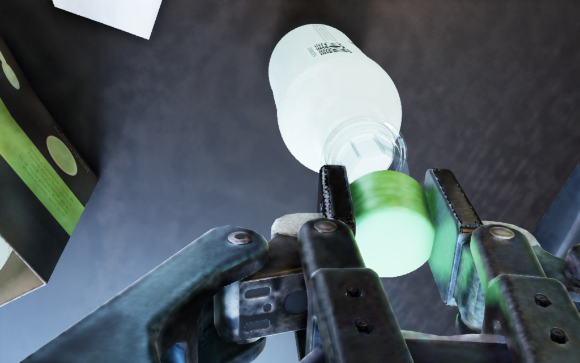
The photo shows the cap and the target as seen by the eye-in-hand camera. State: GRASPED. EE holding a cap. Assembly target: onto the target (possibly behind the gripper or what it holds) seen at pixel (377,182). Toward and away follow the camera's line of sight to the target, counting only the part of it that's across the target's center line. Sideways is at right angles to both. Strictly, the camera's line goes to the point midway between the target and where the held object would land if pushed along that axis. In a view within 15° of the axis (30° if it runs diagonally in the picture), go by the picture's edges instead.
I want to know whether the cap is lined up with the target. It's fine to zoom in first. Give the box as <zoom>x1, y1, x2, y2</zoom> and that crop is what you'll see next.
<zoom>290, 130, 460, 300</zoom>
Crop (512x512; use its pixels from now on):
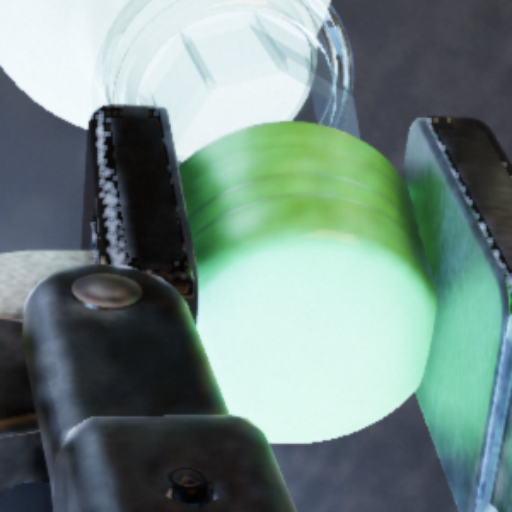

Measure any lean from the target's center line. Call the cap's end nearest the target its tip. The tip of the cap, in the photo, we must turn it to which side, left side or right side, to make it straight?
left

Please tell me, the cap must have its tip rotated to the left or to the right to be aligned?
To the left.

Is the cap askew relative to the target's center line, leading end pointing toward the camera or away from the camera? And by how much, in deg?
toward, 7°

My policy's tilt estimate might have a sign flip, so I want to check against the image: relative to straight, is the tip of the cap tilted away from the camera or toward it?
The tip is tilted toward the camera.

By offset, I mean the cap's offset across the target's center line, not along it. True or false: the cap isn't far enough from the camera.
False

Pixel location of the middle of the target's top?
x=263, y=156

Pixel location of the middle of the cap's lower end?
x=278, y=227

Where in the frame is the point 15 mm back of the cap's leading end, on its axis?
x=296, y=325

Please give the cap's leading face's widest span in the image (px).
269 px

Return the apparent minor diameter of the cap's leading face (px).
214 px

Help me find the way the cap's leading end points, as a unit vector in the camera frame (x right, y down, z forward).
[0.02, -0.55, 0.83]

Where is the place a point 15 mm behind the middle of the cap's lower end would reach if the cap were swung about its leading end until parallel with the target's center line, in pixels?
x=316, y=297

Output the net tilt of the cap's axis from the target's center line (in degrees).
13°
